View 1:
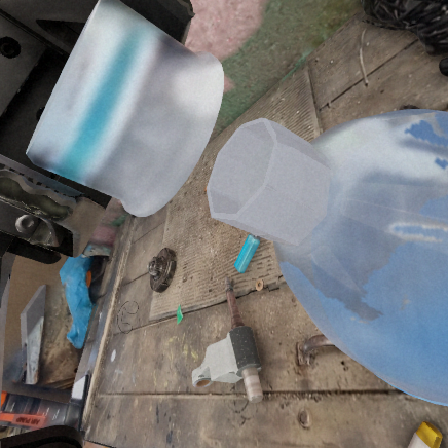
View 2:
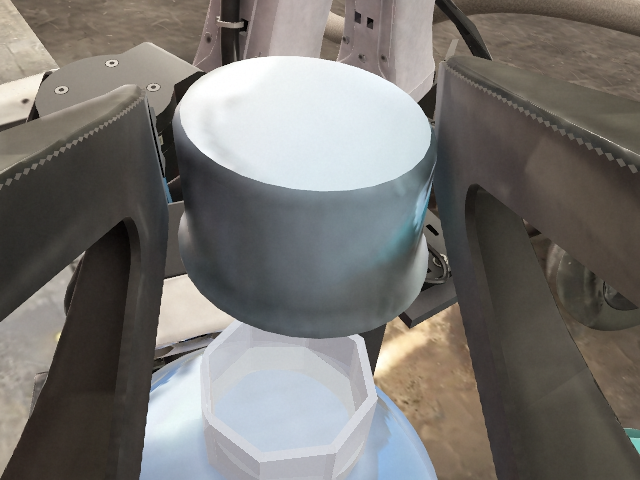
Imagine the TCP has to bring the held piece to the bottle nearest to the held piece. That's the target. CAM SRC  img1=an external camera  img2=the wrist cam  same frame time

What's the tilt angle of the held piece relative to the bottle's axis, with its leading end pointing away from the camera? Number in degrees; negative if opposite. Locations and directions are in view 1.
4
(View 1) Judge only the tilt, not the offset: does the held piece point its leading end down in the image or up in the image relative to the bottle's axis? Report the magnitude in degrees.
1° up
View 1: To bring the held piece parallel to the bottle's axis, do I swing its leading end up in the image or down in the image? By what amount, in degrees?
1° down
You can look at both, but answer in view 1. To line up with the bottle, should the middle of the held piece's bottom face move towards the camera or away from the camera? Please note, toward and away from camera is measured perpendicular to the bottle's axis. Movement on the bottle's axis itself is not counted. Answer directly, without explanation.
away
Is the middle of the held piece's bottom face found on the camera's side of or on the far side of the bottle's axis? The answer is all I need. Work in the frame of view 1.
camera's side
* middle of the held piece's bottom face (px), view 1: (169, 133)
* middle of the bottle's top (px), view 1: (237, 168)
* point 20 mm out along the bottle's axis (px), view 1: (167, 134)
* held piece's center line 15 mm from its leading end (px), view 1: (96, 98)
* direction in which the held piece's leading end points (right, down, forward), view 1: [0.79, 0.38, 0.49]
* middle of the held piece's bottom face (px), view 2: (303, 244)
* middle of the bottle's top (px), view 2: (289, 375)
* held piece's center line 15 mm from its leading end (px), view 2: (313, 155)
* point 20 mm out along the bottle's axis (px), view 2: (294, 295)
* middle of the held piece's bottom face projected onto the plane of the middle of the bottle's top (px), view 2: (296, 335)
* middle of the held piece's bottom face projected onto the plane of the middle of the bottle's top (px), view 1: (252, 174)
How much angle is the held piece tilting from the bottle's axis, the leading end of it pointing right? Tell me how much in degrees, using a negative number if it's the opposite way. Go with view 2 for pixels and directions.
-1
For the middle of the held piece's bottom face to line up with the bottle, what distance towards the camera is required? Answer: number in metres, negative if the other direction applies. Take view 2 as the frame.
0.0076
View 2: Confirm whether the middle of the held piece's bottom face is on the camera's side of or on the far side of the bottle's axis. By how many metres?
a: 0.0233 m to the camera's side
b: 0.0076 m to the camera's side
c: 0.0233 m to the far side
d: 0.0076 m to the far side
d
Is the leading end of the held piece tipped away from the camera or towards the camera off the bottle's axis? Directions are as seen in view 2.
towards
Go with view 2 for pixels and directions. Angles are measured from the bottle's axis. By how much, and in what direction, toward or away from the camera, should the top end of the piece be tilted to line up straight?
4° toward the camera
